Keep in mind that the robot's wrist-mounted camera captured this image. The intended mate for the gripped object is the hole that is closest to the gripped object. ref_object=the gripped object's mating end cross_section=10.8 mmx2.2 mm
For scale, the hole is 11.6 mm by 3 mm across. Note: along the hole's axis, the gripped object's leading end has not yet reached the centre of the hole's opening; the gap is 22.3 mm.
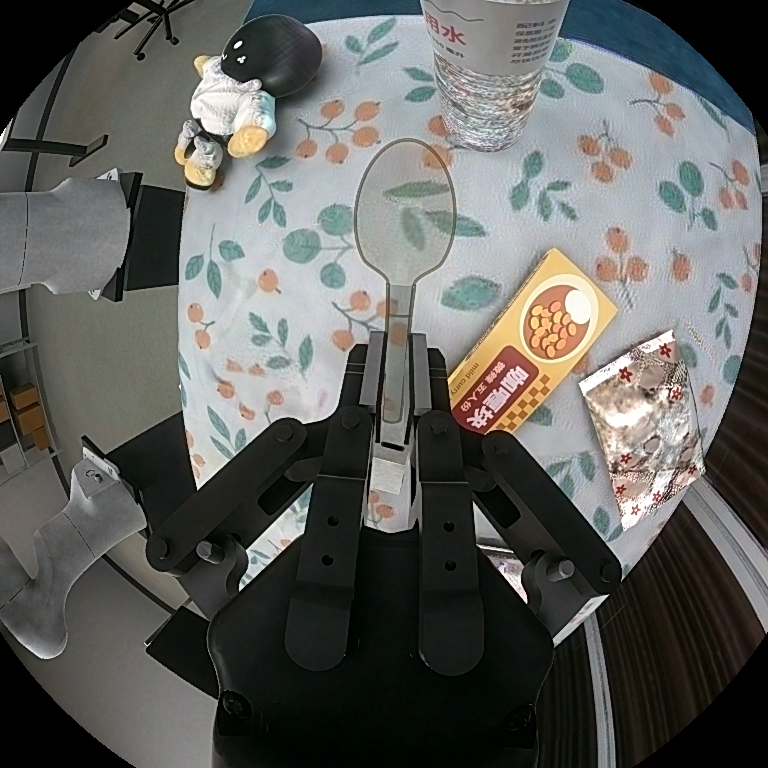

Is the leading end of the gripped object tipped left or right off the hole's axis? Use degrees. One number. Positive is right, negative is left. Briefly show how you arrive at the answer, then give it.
Leading end at (391, 423)
50 mm back along its center line: (396, 358)
If it were straight, that would be at (397, 356)
The difference has a component of 0.9 px left
At about 2.47 px/mm, that's 0.9 / 2.47 = 0.4 mm
Its back end leans asin(0.4 / 50) = 0° that way
So: 0
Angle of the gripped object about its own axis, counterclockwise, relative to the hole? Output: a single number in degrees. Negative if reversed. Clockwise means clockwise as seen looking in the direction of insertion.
13
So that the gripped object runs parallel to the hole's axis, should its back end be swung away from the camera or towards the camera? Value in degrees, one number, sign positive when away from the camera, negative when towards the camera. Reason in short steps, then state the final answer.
If it were straight, the gripped object would be seen about 33° from end-on
It's seen about 31° from end-on
Its back end leans 33 - 31 = 2° towards the camera, so its leading end points away from the camera
So: 2
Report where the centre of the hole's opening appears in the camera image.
(392, 446)
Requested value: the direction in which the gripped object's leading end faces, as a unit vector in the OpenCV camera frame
[-0.02, 0.62, 0.79]
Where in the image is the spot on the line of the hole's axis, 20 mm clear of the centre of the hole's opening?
(394, 428)
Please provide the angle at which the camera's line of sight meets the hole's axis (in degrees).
28 degrees
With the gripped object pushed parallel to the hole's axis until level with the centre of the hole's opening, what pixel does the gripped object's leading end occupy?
(389, 443)
